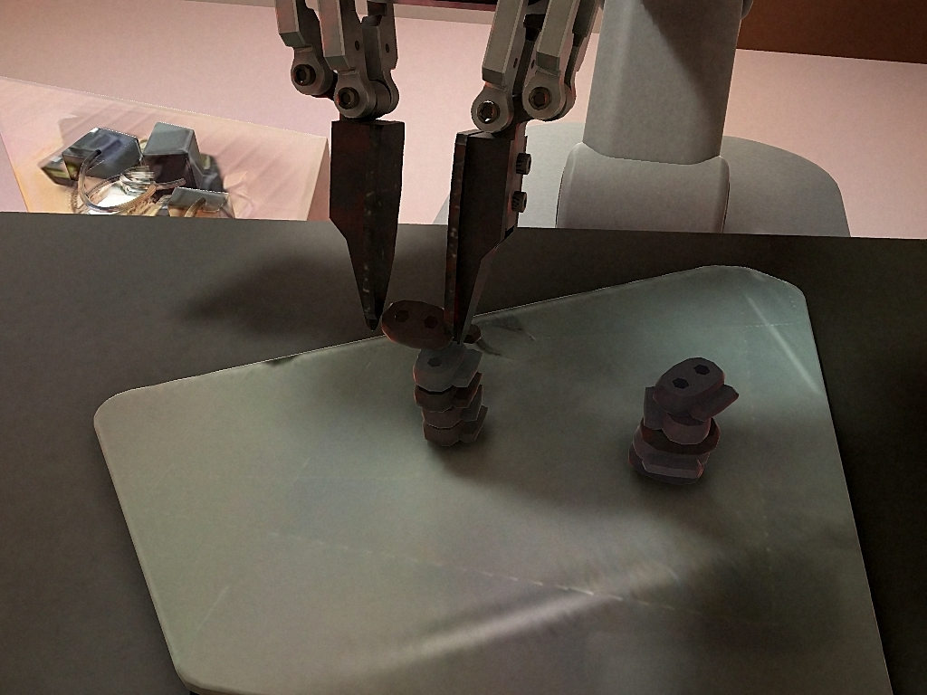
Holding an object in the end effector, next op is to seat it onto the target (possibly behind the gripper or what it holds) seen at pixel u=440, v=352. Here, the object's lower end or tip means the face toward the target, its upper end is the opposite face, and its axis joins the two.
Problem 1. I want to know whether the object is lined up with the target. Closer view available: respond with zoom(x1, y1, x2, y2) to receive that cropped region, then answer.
zoom(340, 260, 510, 430)
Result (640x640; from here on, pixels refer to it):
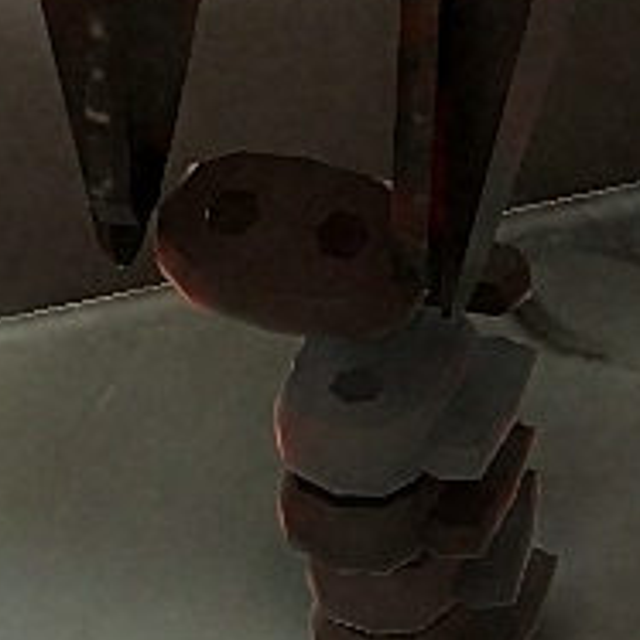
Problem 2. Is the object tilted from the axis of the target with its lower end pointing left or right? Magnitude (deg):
8° right
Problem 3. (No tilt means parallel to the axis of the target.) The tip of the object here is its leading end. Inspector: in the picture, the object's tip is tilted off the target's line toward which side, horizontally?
Right
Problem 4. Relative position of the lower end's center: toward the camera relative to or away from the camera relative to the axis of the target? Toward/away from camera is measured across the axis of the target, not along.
away
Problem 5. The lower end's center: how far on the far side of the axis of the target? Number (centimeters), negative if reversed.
0.4
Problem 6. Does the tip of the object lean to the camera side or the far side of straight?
It leans to the far side, by 23°.
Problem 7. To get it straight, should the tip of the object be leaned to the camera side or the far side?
Lean it 23° to the camera side.
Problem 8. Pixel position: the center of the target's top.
[377, 350]
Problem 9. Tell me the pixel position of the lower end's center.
[303, 267]
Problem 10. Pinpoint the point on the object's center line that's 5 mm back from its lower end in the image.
[292, 237]
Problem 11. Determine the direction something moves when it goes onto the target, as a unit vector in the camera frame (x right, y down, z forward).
[0.01, 0.77, 0.64]
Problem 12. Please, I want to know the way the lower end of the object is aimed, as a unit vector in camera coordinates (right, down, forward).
[0.13, 0.45, 0.88]
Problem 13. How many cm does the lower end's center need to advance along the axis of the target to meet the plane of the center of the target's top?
0.6 cm
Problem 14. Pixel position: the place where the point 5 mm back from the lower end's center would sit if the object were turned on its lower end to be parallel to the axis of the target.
[300, 217]
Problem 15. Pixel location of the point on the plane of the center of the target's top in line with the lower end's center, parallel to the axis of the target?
[307, 325]
